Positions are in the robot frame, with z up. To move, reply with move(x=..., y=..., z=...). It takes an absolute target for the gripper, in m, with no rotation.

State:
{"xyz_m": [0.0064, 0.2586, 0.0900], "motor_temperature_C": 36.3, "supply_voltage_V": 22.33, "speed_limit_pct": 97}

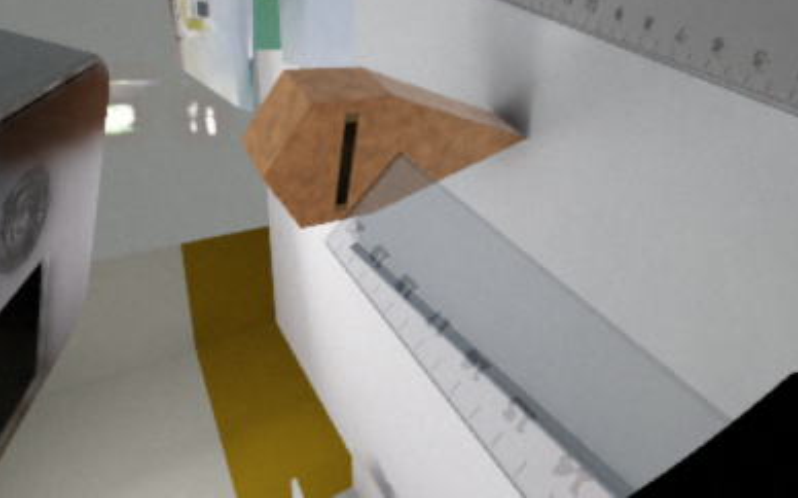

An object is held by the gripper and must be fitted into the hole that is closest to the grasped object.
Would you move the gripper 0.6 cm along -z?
move(x=0.0064, y=0.2586, z=0.0840)
